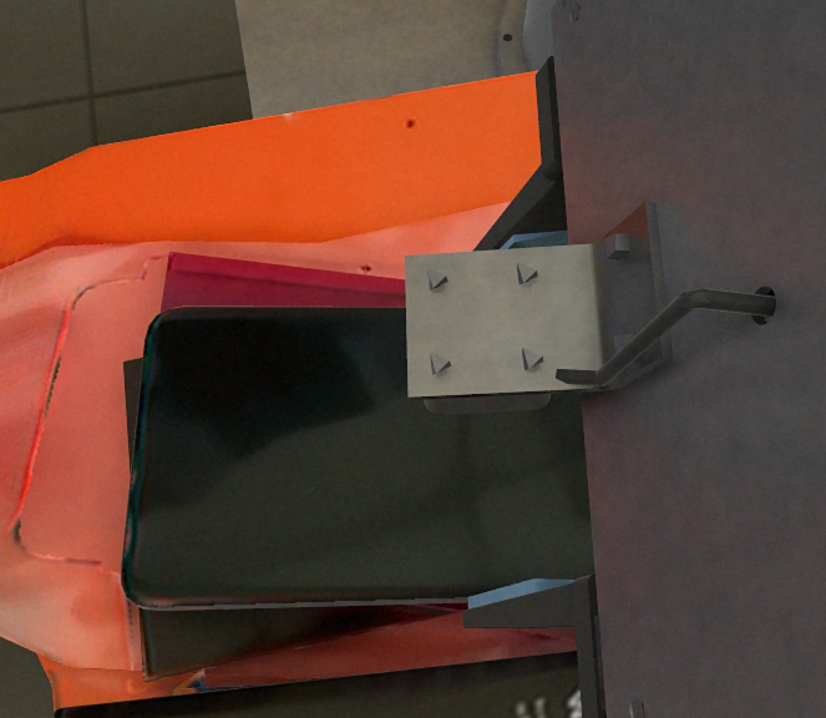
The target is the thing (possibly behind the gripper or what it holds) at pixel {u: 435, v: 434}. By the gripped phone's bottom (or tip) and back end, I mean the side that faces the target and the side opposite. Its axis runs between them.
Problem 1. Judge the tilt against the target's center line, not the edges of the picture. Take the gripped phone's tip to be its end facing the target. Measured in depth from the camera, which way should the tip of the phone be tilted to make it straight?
Toward the camera
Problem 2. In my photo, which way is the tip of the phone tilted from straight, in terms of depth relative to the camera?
Away from the camera
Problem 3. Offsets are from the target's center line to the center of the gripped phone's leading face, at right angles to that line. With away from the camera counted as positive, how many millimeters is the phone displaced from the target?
-8.9 mm
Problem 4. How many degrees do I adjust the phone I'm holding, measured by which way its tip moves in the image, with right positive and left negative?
-3°
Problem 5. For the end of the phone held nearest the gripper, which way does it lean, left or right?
left
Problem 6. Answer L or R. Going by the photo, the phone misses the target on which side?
L
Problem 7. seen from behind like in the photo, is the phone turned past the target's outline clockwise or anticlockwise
anticlockwise
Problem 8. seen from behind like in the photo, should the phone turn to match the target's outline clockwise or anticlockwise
clockwise
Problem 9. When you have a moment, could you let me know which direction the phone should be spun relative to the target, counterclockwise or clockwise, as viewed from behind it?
Clockwise
